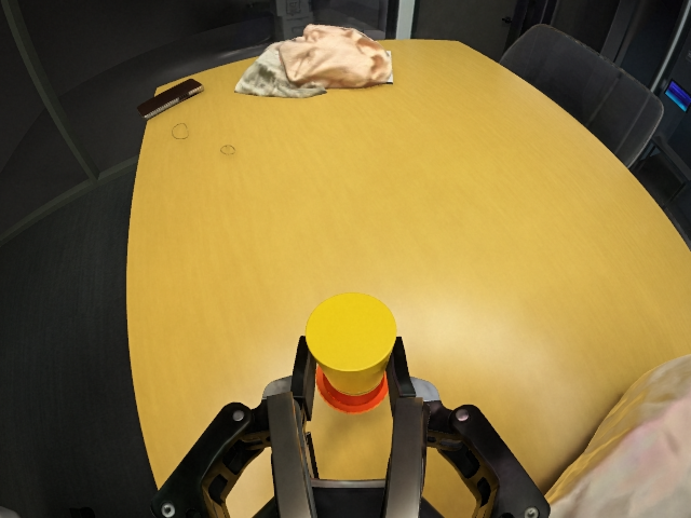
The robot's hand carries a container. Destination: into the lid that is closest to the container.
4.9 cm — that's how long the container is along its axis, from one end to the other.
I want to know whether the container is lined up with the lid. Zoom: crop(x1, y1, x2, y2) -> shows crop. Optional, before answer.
crop(300, 330, 410, 440)
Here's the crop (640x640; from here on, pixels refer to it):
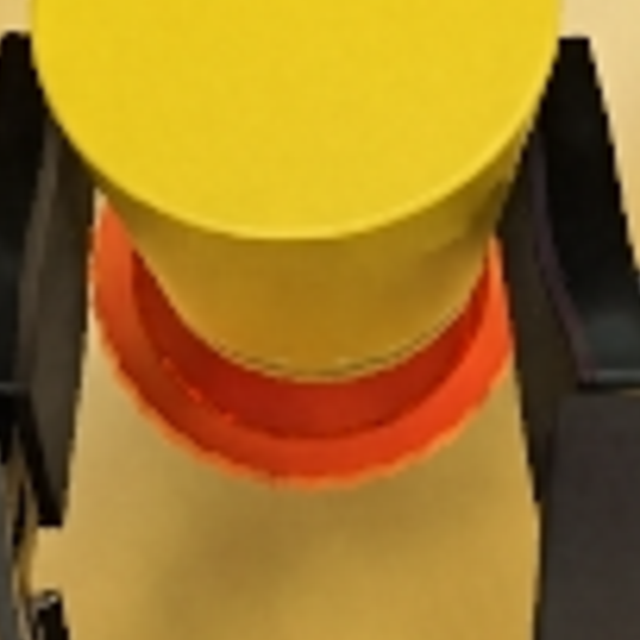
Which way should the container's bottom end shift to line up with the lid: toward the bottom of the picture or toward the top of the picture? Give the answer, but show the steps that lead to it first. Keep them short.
Bottom at (320, 224), lid at (311, 265)
Gap along the axis ≈ 15.7 mm
Pushed straight in, it lands at (314, 251)
Its miss has a component of 14.0 px toward the top of the picture
Scale that way ≈ 8.72 px/mm
Offset = 14.0 / 8.72 = 1.6 mm
Answer: Down
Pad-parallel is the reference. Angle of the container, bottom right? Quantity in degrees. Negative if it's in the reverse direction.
+3
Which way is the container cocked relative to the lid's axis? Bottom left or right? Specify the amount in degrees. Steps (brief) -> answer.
Bottom at (320, 224)
30 mm back along its center line: (305, 97)
If it were straight, that would be at (336, 158)
The difference has a component of 29.5 px left
At about 11.56 px/mm, that's 29.5 / 11.56 = 2.6 mm
Its upper end leans asin(2.6 / 30) = 5° that way, so its bottom points right
Answer: Right, 5°
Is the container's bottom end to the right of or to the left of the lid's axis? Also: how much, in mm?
Right, 0.3 mm
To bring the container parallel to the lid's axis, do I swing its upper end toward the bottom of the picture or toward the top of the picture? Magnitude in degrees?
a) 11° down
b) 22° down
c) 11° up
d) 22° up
a
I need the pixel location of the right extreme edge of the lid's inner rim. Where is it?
(488, 262)
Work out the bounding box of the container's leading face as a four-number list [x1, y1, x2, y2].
[152, 76, 490, 383]
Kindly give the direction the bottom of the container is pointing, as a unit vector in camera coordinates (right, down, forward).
[0.07, 0.68, 0.73]
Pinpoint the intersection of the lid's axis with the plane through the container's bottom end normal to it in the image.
(318, 239)
